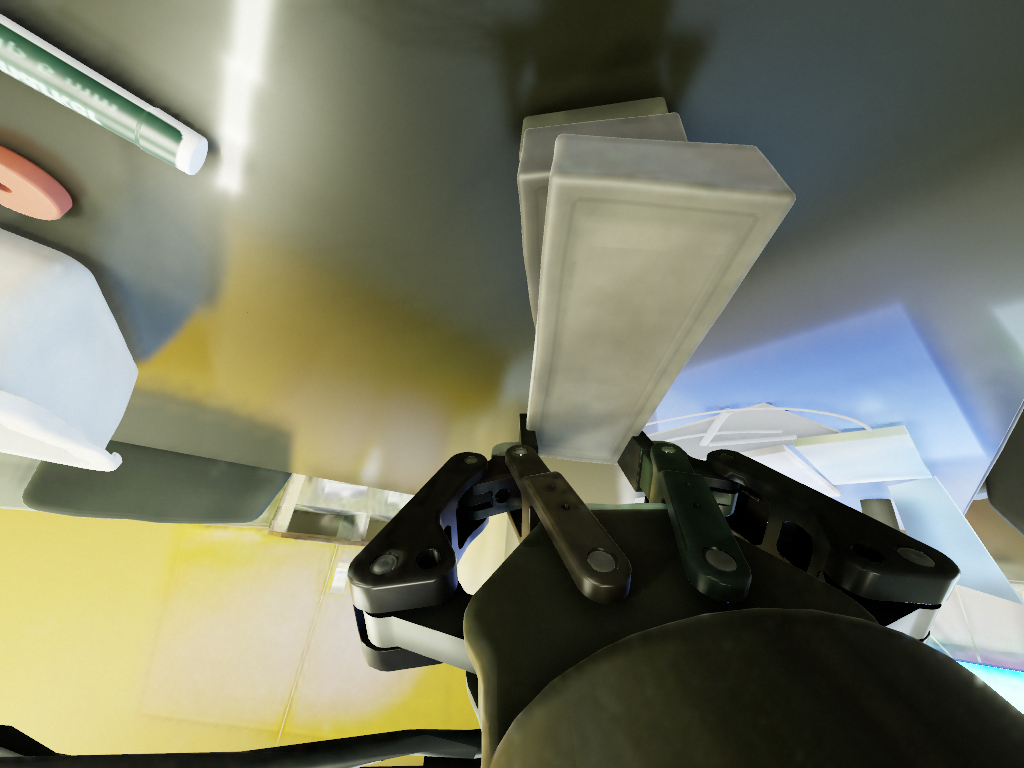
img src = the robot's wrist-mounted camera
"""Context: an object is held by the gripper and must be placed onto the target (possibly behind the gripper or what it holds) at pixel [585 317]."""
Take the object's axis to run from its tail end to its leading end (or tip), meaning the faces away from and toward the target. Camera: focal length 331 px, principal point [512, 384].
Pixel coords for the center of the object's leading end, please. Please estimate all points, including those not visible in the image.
[596, 331]

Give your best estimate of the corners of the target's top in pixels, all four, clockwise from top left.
[511, 175], [695, 157], [621, 384], [540, 384]

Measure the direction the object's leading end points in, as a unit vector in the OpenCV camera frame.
[0.11, -0.79, 0.60]

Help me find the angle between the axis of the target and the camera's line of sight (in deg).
52°

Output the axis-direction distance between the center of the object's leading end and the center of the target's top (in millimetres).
16.3 mm

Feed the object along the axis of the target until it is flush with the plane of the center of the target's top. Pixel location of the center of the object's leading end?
[595, 299]

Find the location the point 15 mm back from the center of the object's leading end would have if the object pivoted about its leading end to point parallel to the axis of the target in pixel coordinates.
[598, 364]

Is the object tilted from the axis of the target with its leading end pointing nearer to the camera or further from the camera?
further

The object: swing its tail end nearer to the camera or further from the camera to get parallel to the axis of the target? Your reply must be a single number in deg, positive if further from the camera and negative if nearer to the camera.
10

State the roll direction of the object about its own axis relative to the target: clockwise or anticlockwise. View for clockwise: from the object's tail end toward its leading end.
clockwise

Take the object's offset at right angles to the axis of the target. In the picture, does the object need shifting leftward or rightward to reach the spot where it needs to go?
It needs shifting leftward.

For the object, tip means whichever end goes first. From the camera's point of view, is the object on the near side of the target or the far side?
The near side.

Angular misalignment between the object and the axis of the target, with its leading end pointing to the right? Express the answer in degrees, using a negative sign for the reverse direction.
-1

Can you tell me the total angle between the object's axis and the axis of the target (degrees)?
10°
